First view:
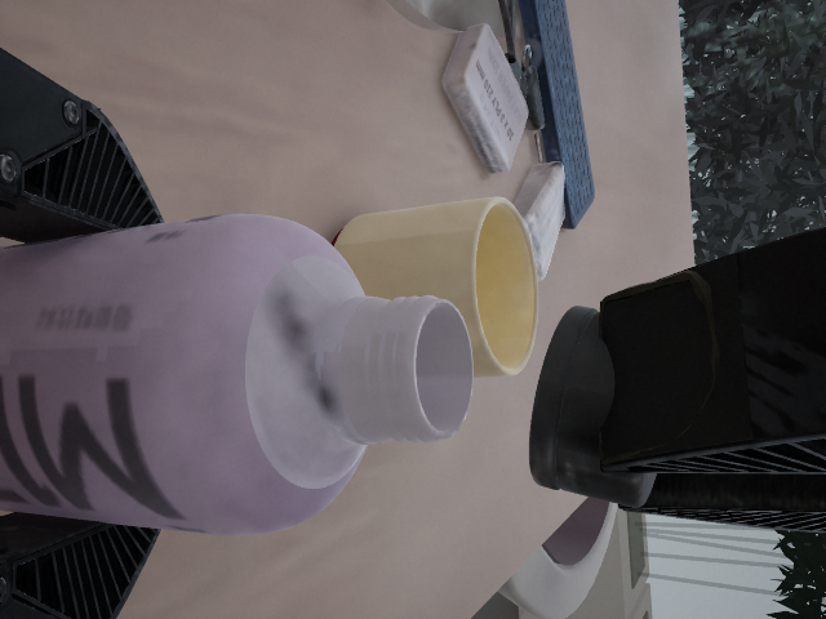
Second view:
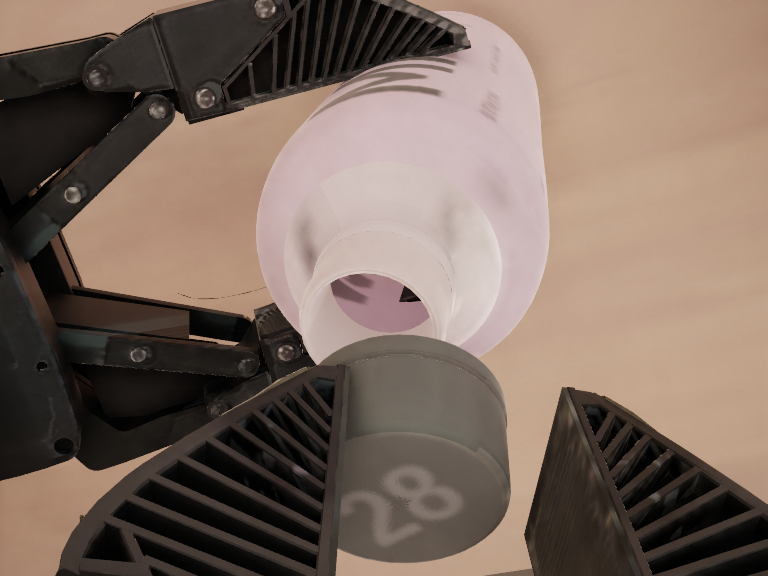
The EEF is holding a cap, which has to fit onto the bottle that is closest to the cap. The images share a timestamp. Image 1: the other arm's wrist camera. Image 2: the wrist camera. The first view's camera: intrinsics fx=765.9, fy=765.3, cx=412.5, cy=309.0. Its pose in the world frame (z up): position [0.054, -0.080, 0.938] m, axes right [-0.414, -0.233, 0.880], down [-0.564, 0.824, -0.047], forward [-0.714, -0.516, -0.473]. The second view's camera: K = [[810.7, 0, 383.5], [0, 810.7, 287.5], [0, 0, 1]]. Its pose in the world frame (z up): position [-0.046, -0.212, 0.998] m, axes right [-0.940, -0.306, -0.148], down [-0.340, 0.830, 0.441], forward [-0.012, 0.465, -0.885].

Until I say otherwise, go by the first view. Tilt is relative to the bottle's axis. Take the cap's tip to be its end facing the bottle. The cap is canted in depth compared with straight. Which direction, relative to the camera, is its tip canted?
Toward the camera

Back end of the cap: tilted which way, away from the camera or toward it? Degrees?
Away from the camera, 4°

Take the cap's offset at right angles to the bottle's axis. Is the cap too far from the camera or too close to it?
Too far from the camera, by 7 mm.

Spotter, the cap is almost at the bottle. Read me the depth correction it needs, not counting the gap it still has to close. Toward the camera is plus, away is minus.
+7 mm

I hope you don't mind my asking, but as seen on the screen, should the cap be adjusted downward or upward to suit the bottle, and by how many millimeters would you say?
Upward, 4 mm

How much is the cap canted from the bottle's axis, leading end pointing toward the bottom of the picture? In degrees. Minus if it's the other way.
-12

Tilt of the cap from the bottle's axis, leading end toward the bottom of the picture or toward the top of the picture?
up
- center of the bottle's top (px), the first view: (445, 368)
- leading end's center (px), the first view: (557, 394)
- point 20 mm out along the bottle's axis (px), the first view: (558, 367)
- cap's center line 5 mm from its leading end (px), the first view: (586, 401)
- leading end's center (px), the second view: (402, 409)
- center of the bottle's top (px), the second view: (369, 331)
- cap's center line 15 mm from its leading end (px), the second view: (400, 490)
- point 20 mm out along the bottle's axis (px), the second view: (346, 398)
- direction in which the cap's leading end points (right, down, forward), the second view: [0.03, -0.61, 0.79]
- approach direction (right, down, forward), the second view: [0.15, -0.44, 0.89]
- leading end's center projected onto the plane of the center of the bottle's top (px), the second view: (415, 350)
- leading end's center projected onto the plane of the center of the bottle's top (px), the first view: (463, 393)
